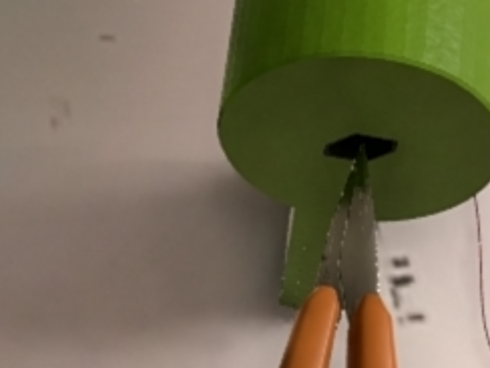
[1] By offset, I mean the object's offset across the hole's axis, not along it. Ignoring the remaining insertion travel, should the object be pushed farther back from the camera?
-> Yes.
